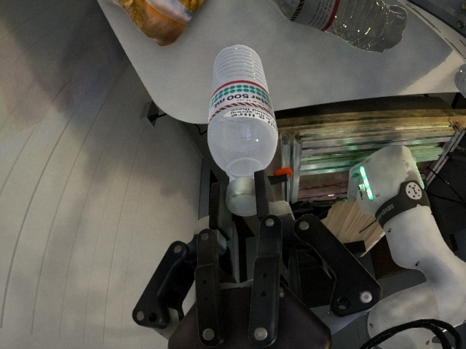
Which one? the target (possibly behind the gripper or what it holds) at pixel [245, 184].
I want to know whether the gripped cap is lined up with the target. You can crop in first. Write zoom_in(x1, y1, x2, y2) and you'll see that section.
zoom_in(200, 140, 300, 240)
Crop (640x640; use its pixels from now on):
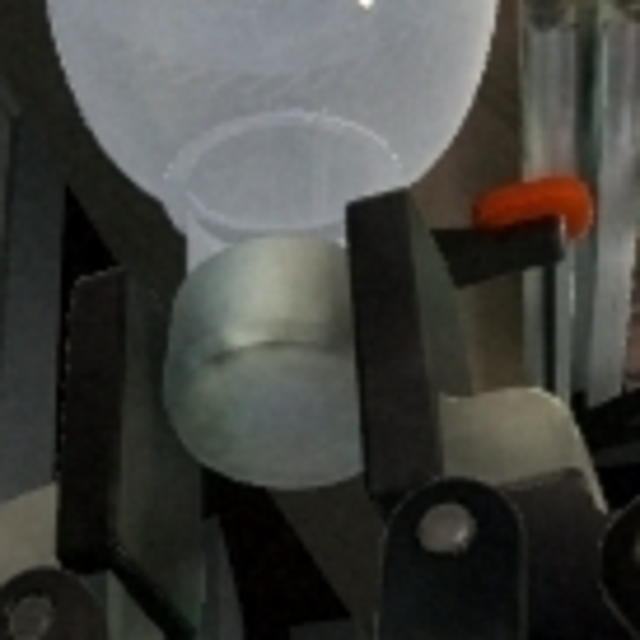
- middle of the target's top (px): (288, 283)
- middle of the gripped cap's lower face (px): (291, 324)
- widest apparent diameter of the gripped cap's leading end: 239 px
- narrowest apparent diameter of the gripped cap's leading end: 167 px
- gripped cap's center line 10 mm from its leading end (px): (289, 390)
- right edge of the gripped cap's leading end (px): (411, 322)
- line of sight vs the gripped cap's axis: 45.8°
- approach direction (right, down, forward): [-0.02, -0.81, 0.58]
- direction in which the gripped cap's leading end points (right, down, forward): [0.06, -0.67, 0.74]
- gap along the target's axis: 9.3 mm
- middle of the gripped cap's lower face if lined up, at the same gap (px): (292, 350)
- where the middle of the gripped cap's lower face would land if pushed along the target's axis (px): (287, 256)
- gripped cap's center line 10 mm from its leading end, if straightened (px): (295, 402)
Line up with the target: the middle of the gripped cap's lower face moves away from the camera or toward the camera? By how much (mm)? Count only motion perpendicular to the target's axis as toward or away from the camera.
5.7 mm away
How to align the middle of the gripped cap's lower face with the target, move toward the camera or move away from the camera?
away
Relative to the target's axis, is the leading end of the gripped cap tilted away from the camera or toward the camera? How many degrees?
13.0° away
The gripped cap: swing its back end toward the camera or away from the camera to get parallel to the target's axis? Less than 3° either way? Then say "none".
away
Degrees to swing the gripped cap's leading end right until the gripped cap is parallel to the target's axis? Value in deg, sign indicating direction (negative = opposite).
-3.7
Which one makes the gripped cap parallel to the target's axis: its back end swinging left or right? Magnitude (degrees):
3.7° right
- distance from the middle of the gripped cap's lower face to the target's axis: 5.7 mm
